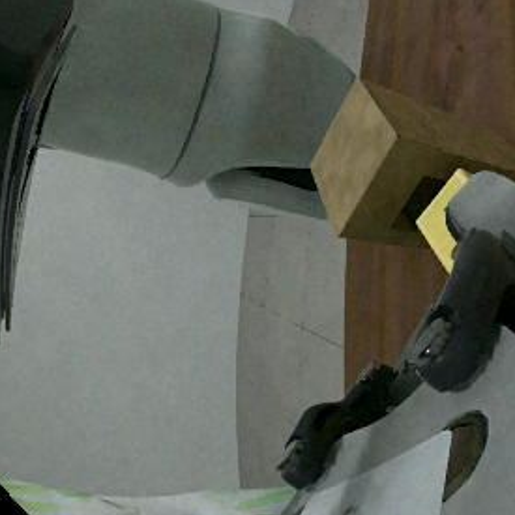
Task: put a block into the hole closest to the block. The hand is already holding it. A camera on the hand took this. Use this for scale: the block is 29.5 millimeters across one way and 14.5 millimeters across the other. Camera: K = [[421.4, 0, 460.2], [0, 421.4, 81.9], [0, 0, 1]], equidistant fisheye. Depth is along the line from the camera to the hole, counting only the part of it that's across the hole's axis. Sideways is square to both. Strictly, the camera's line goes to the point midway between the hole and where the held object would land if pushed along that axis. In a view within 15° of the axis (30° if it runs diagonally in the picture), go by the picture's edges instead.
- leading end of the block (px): [447, 199]
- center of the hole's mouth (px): [419, 205]
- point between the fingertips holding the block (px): [495, 270]
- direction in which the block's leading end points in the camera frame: [-0.47, -0.40, 0.78]
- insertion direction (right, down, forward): [-0.48, -0.43, 0.76]
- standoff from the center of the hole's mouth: 11.0 mm
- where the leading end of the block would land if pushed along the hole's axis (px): [435, 183]

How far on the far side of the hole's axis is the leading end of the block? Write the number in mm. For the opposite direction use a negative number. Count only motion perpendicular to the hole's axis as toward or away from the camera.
-5.7

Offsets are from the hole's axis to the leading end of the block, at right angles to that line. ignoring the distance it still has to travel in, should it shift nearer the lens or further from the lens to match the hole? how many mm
further from the lens, 5.7 mm

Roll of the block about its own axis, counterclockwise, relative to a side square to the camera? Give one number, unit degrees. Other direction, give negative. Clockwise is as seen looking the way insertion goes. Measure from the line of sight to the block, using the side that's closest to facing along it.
+21

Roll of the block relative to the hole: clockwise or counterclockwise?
clockwise

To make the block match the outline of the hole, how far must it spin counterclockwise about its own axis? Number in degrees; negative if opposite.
+8
